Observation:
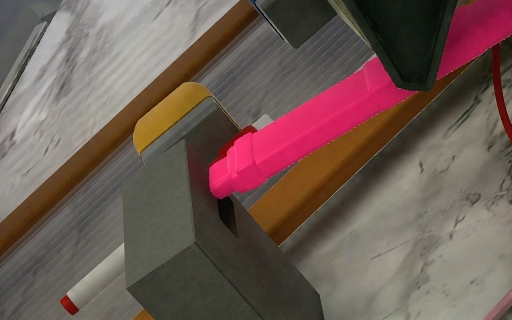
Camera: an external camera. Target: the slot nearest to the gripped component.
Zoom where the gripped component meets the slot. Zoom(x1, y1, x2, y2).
zoom(160, 0, 460, 300)
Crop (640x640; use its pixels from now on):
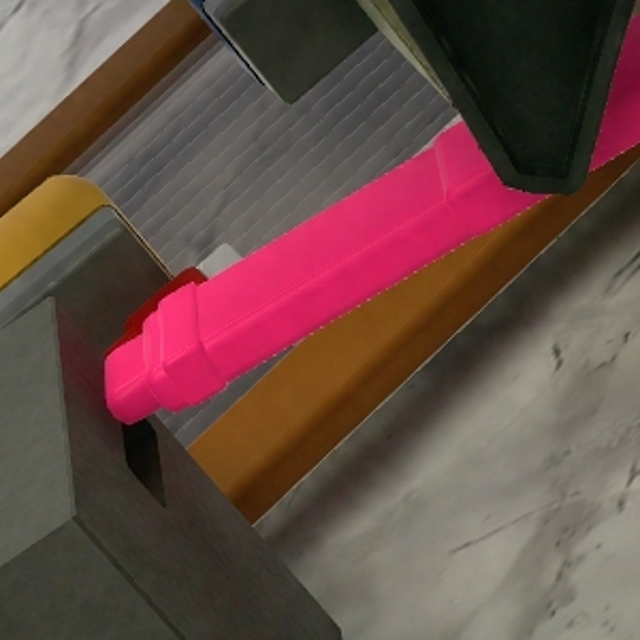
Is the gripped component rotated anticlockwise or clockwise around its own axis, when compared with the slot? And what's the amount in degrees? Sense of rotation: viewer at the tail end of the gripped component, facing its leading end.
Clockwise, 5°
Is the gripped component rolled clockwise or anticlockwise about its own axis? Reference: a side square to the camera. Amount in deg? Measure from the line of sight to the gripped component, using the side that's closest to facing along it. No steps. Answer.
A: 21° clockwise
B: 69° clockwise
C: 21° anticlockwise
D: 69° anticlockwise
C
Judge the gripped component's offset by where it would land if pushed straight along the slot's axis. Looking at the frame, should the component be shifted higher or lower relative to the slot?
Lower
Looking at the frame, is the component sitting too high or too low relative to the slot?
Too high
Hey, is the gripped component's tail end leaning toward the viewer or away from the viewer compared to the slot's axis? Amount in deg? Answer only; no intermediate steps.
Away, 1°
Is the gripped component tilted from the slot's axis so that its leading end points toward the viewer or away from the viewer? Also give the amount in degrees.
Toward, 1°
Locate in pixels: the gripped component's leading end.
(110,394)
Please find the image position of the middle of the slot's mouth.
(141,447)
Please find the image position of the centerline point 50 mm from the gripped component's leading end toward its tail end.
(373,238)
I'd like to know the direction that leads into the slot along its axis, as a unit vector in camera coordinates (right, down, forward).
[-0.80, 0.55, 0.22]
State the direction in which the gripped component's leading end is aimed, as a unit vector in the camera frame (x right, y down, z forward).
[-0.84, 0.50, 0.19]
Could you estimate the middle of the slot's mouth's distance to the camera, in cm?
69.8 cm
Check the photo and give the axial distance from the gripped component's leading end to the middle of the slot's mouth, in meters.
0.0011 m
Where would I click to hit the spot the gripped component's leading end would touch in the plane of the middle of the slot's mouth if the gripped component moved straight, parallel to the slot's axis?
(105,398)
